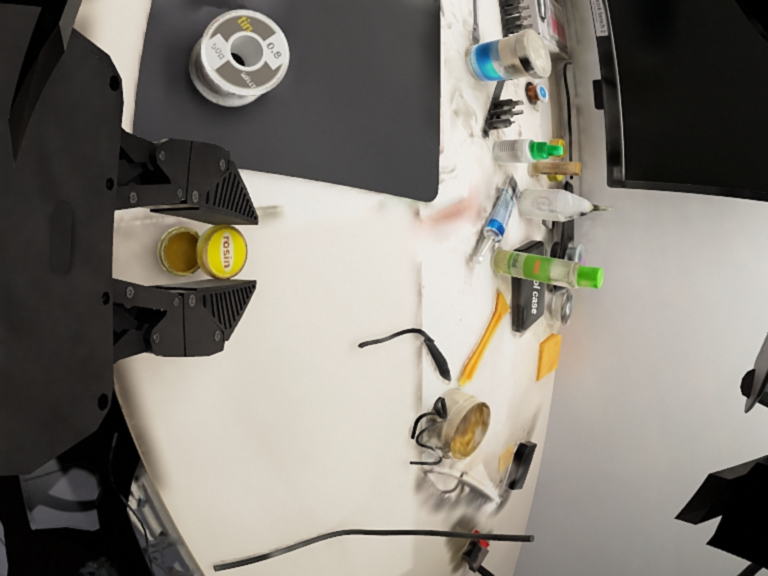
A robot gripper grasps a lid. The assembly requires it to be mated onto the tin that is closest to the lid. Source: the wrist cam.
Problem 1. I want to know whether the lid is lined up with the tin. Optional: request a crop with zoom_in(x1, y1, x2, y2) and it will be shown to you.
zoom_in(140, 170, 290, 320)
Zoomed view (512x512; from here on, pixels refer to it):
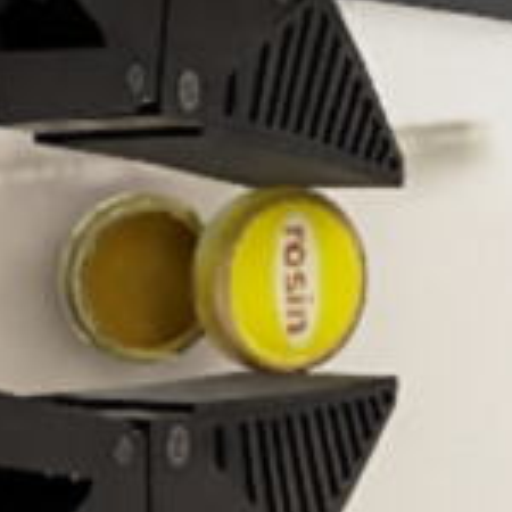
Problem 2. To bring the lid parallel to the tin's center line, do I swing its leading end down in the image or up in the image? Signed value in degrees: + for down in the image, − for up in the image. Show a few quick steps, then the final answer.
Leading end at [270, 279]
10 mm back along its center line: [303, 279]
If it were straight, that would be at [289, 284]
The difference has a component of 3.1 px up in the image
At about 6.36 px/mm, that's 3.1 / 6.36 = 0.5 mm
Its rear end leans asin(0.5 / 10) = 3° that way, so its leading end points down in the image
Answer: -3
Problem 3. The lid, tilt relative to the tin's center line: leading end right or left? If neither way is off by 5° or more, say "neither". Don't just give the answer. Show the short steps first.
Leading end at [270, 279]
10 mm back along its center line: [303, 279]
If it were straight, that would be at [289, 284]
The difference has a component of 15.0 px right
At about 5.94 px/mm, that's 15.0 / 5.94 = 2.5 mm
Its rear end leans asin(2.5 / 10) = 14° that way, so its leading end points left
Answer: left
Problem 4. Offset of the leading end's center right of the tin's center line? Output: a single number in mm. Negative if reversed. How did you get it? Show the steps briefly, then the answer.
Leading end at [270, 279], tin at [153, 282]
Gap along the axis ≈ 19.4 mm
Pushed straight on, it lands at [238, 271]
Its miss has a component of 85.2 px right
Scale that way ≈ 5.42 px/mm
Offset = 85.2 / 5.42 = 15.7 mm
Answer: 15.7
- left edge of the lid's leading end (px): [191, 289]
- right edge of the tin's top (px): [226, 274]
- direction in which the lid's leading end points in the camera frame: [-0.83, -0.07, 0.56]
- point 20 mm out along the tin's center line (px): [179, 291]
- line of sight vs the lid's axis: 32°
